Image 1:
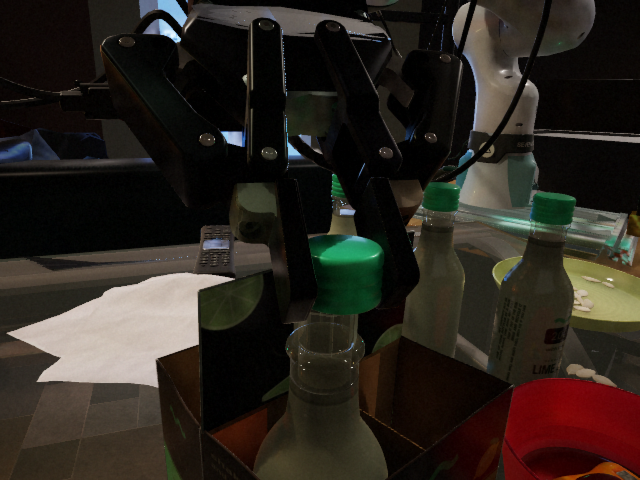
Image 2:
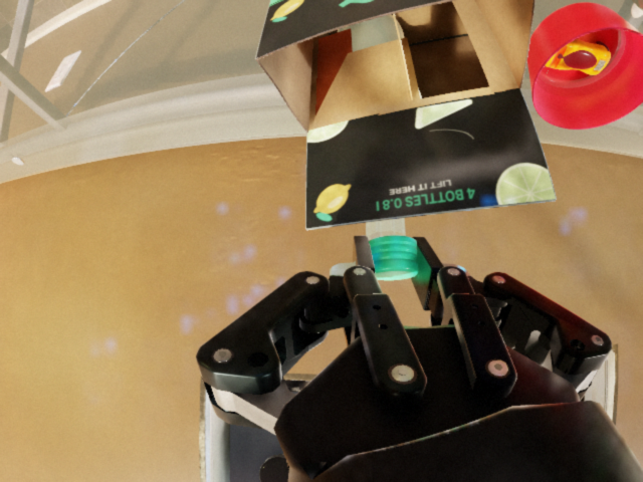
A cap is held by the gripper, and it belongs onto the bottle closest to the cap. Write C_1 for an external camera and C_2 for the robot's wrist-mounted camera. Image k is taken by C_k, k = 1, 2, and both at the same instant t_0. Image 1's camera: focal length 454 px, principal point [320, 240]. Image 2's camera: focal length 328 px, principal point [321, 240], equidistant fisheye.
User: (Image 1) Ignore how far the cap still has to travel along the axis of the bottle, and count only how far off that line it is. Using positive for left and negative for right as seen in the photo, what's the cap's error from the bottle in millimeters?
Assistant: -3.6 mm

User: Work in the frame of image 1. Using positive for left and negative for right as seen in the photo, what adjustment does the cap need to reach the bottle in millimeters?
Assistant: +3.6 mm

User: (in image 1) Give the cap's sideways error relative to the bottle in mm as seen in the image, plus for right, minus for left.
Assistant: +3.6 mm

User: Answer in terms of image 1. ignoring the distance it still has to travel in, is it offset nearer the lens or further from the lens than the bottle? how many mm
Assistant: nearer the lens, 1.4 mm
